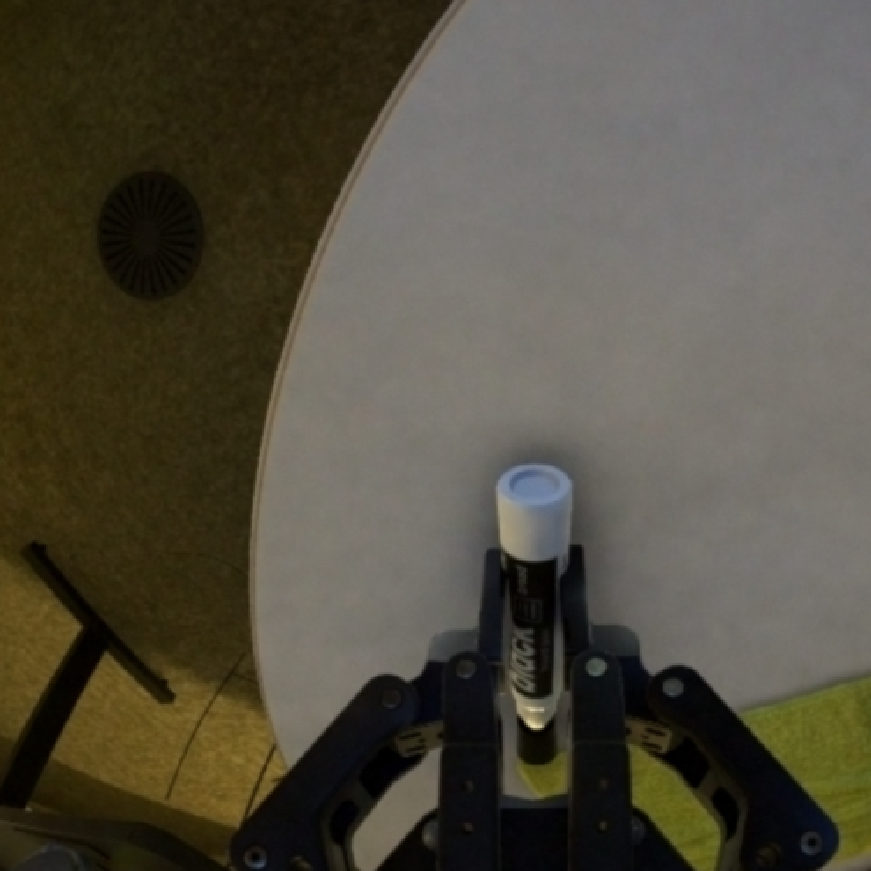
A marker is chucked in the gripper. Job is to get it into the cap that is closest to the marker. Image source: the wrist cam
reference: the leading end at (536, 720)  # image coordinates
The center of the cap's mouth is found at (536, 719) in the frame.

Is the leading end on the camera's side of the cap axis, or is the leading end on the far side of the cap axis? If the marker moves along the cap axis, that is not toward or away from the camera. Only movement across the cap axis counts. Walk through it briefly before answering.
Leading end at (536, 720), cap at (536, 719)
Gap along the axis ≈ 5.7 mm
Pushed straight in, it lands at (536, 727)
Its miss has a component of 8.7 px towards the camera
Scale that way ≈ 2.12 px/mm
Offset = 8.7 / 2.12 = 4.1 mm
Answer: Camera's side

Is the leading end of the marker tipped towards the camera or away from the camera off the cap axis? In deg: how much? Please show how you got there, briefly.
If it were straight, the marker would be seen about 33° from end-on
It's seen about 31° from end-on
Its rear end leans 33 - 31 = 2° towards the camera, so its leading end points away from the camera
Answer: 2 deg away

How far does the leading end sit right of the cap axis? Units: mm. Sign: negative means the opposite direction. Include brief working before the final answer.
Leading end at (536, 720), cap at (536, 719)
Gap along the axis ≈ 5.7 mm
Pushed straight in, it lands at (536, 727)
Its miss has a component of 0.3 px right
Scale that way ≈ 2.57 px/mm
Offset = 0.3 / 2.57 = 0.1 mm
Answer: 0.1
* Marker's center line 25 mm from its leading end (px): (536, 683)
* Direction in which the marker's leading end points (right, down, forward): [0.01, 0.77, 0.64]
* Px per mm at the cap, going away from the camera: 2.1
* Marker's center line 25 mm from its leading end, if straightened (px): (534, 681)
